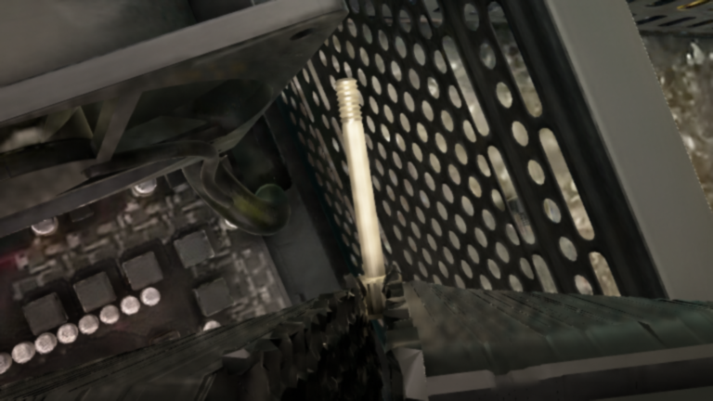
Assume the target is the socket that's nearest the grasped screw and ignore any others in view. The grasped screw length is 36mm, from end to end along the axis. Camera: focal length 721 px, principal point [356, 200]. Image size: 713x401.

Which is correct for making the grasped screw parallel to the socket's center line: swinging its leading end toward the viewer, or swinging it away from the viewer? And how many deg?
1° toward
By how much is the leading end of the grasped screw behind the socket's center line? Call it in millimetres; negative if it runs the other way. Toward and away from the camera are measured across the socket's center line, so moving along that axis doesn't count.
1.6
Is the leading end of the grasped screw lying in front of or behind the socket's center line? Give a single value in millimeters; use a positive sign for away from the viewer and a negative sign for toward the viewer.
1.6
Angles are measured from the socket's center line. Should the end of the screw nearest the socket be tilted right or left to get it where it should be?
left
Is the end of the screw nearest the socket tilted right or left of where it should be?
right
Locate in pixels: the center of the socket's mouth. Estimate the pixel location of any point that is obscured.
[302, 33]
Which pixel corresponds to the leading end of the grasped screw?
[345, 79]
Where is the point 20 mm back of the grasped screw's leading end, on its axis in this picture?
[365, 210]
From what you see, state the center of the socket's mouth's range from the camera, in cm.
10.9 cm
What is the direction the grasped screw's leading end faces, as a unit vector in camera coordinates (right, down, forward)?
[-0.15, -0.99, -0.03]
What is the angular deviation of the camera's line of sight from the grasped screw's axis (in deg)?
82
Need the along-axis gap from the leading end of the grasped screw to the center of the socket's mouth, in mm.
8.4
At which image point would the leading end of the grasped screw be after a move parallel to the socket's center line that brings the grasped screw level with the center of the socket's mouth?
[322, 27]
